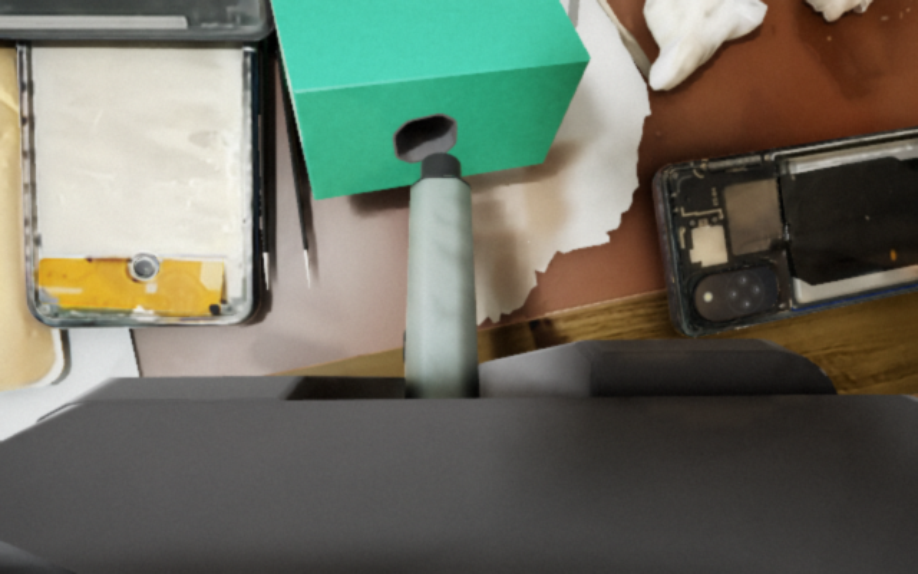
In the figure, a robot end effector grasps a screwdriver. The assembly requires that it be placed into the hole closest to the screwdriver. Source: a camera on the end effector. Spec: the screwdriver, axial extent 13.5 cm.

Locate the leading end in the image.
[440, 164]
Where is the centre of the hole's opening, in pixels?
[425, 139]
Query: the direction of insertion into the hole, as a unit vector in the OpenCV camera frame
[-0.29, -0.88, 0.37]
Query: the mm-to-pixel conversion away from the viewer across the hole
2.2
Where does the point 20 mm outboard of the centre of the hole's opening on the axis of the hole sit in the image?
[444, 193]
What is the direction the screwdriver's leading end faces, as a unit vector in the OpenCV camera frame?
[-0.02, -0.87, 0.49]
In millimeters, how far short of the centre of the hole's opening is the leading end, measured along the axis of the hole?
12 mm
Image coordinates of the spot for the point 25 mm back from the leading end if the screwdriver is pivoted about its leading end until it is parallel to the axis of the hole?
[466, 237]
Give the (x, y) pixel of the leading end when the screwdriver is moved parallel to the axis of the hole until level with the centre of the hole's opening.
[429, 133]
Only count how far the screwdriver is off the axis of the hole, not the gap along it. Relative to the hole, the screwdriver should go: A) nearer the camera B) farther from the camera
B
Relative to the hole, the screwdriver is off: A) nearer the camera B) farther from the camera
A
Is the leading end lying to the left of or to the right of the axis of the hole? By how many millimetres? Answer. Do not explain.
2 mm right
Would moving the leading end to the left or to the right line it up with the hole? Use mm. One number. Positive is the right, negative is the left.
-2
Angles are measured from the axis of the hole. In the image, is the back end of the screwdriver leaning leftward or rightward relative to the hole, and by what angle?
Leftward, 14°
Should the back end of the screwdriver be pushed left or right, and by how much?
Right, 14°
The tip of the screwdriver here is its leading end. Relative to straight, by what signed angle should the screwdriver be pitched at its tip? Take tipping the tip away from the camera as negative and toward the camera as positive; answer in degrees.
+9°
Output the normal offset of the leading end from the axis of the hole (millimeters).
3
